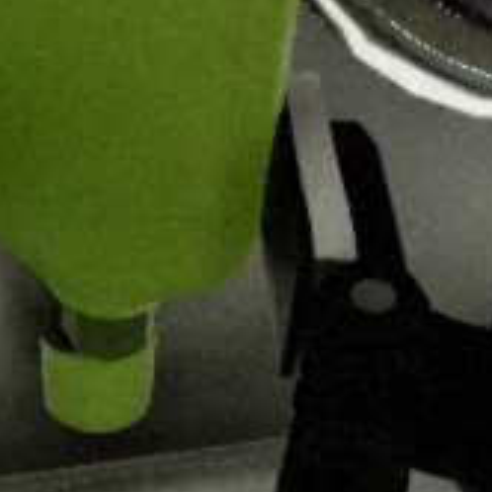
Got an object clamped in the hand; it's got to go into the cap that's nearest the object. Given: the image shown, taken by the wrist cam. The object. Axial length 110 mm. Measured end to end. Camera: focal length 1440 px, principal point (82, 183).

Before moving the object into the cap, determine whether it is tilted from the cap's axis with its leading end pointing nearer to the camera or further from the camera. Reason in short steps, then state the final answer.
If it were straight, the object would be seen about 48° from end-on
It's seen about 37° from end-on
Its tail end leans 48 - 37 = 11° nearer to the camera, so its leading end points further from the camera
Final answer: Further
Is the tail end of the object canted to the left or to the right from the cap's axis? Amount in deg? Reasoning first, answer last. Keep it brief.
Leading end at (108, 324)
50 mm back along its center line: (118, 93)
If it were straight, that would be at (113, 49)
The difference has a component of 5.9 px to the right
At about 7.48 px/mm, that's 5.9 / 7.48 = 0.8 mm
Its tail end leans asin(0.8 / 50) = 1° that way, so its leading end points to the left
Final answer: Right, 1 deg
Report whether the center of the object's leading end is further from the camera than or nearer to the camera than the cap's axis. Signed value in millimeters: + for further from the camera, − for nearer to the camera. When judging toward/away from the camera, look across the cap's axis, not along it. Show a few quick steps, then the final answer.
Leading end at (108, 324), cap at (98, 321)
Gap along the axis ≈ 4.3 mm
Pushed straight in, it lands at (107, 344)
Its miss has a component of 23.2 px nearer to the camera
Scale that way ≈ 4.2 px/mm
Offset = 23.2 / 4.2 = 5.5 mm
Final answer: -5.5
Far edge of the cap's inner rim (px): (99, 288)
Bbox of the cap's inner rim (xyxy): [48, 289, 148, 355]
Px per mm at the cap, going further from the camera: 4.1
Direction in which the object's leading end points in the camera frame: [-0.01, 0.68, 0.73]
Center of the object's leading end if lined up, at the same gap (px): (98, 301)
